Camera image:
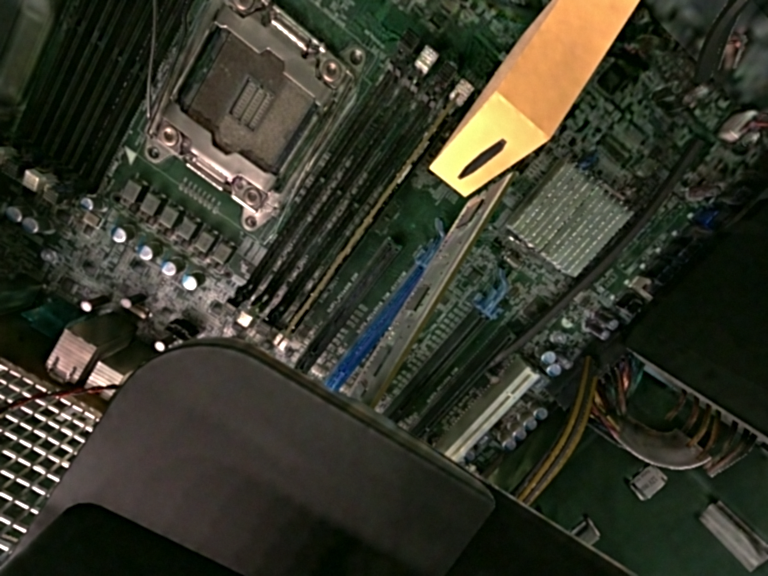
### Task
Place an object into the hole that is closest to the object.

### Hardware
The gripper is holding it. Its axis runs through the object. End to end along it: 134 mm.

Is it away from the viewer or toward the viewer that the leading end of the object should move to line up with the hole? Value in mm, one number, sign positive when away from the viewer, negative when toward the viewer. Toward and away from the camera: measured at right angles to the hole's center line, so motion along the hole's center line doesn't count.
3.3
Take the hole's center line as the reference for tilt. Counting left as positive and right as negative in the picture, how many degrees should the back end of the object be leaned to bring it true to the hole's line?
2°
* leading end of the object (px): [490, 188]
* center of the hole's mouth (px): [478, 162]
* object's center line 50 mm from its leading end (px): [417, 306]
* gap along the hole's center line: 8.5 mm
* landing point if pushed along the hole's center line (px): [502, 170]
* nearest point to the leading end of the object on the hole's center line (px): [466, 179]
